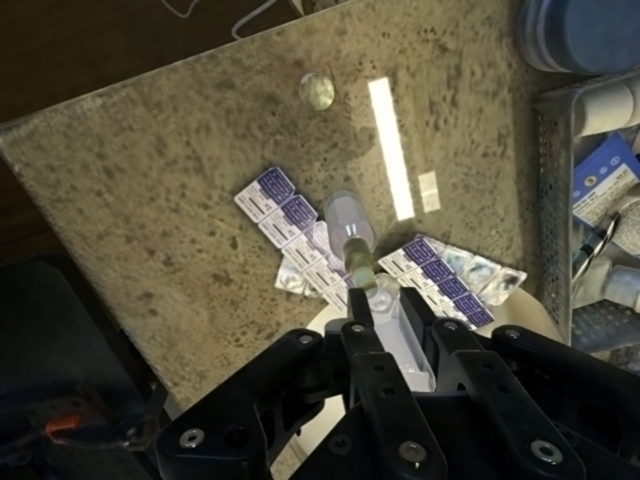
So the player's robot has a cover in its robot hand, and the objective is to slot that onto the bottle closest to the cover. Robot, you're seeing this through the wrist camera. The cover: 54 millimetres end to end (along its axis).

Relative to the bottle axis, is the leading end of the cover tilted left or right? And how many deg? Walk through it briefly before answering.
Leading end at (378,305)
30 mm back along its center line: (392,344)
If it were straight, that would be at (391,349)
The difference has a component of 2.1 px right
At about 2.44 px/mm, that's 2.1 / 2.44 = 0.9 mm
Its rear end leans asin(0.9 / 30) = 2° that way, so its leading end points left
Final answer: Left, 2 degrees

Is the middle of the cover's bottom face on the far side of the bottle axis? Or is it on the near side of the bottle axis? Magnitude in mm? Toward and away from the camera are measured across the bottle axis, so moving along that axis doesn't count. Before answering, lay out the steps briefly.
Leading end at (378,305), bottle at (367,291)
Gap along the axis ≈ 17.4 mm
Pushed straight on, it lands at (372,286)
Its miss has a component of 3.1 px to the near side
Scale that way ≈ 1.55 px/mm
Offset = 3.1 / 1.55 = 2.0 mm
Final answer: Near side, 2.0 mm

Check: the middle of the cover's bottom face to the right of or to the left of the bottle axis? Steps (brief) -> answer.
Leading end at (378,305), bottle at (367,291)
Gap along the axis ≈ 17.4 mm
Pushed straight on, it lands at (372,286)
Its miss has a component of 5.8 px right
Scale that way ≈ 1.87 px/mm
Offset = 5.8 / 1.87 = 3.1 mm
Final answer: Right

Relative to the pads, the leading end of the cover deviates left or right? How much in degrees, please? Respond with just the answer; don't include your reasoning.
Left, 1 degree

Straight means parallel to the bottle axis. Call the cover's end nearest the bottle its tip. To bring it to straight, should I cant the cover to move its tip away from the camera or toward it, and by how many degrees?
Tip toward the camera, 5°
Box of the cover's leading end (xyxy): [356, 287, 399, 324]
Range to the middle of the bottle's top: 19.2 cm
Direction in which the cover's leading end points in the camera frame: [-0.04, -0.35, 0.94]
